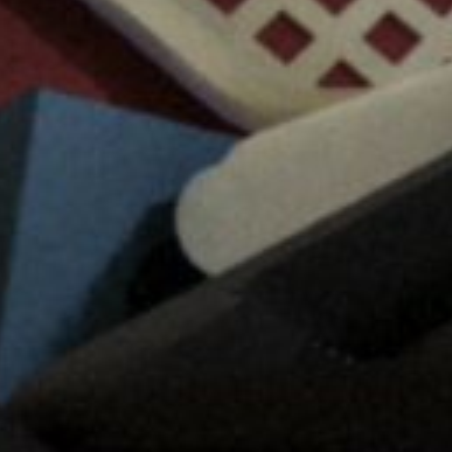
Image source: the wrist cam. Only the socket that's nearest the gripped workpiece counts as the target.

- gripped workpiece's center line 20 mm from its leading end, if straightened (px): (301, 200)
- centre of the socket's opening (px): (200, 311)
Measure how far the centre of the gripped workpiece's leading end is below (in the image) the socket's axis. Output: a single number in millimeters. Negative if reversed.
-10.3
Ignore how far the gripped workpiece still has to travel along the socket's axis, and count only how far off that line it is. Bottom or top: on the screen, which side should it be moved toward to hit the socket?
bottom
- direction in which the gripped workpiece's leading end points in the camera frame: [-0.47, 0.13, 0.87]
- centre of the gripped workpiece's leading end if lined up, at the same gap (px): (204, 310)
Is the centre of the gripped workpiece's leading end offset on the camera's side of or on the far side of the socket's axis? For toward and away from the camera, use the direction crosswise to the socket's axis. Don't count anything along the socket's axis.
far side
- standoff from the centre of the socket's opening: 1.3 mm
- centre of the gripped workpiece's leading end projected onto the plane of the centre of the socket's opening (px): (222, 223)
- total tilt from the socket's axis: 1°
